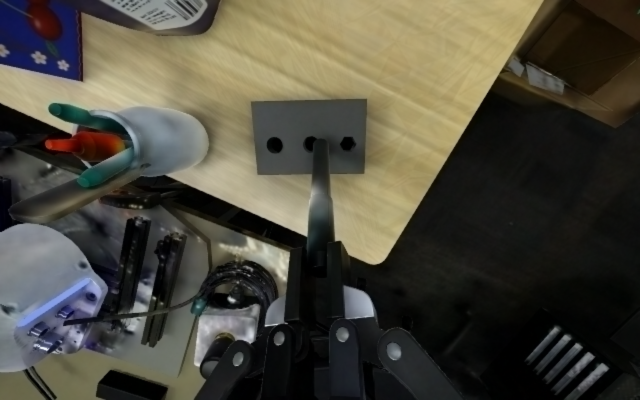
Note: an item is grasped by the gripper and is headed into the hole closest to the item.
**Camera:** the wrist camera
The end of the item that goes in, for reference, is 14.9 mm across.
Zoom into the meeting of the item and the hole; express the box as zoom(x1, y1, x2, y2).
zoom(270, 100, 370, 200)
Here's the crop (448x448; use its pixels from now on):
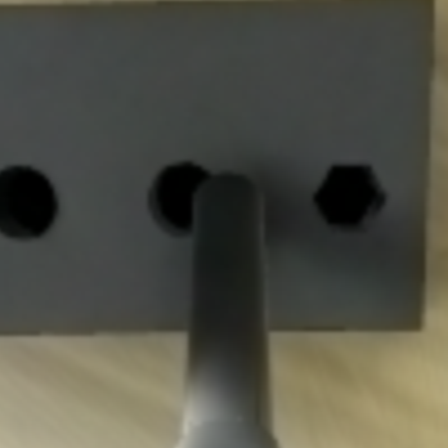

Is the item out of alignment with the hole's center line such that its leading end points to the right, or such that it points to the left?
left

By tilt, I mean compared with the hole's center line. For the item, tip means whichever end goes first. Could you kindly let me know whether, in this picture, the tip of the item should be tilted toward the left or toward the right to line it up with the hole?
The tip should be tilted toward the right.

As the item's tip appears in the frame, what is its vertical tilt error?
Tip tilted up

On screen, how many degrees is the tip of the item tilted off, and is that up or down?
27°, up

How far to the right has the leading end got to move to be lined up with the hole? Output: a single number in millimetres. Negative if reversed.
-9.9

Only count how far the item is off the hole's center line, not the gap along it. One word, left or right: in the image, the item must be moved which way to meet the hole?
left
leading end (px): [227, 202]
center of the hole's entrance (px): [184, 200]
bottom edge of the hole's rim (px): [184, 238]
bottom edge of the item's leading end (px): [227, 232]
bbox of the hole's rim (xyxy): [147, 162, 221, 238]
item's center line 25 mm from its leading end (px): [228, 265]

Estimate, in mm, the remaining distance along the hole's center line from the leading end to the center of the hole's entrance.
Unclear from nearly end-on: probably 0 to 13 mm. A look from the side would help.
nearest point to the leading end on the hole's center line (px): [181, 202]
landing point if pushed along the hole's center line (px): [229, 200]
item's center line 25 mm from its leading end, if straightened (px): [223, 208]
